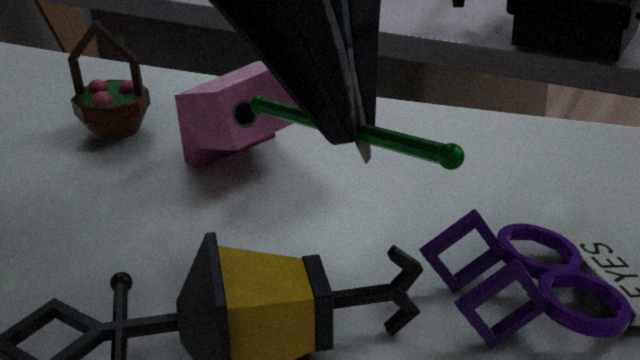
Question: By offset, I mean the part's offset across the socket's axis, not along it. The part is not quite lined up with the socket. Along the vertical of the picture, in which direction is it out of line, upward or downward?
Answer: Upward

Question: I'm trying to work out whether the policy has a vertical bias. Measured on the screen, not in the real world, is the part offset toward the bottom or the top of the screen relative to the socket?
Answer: Top

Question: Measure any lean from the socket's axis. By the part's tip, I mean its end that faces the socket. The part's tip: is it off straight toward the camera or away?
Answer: Toward, by 2.3°.

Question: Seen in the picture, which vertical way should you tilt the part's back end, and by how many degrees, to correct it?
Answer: Up, 9.3°

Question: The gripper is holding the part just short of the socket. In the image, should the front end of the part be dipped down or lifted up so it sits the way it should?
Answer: down
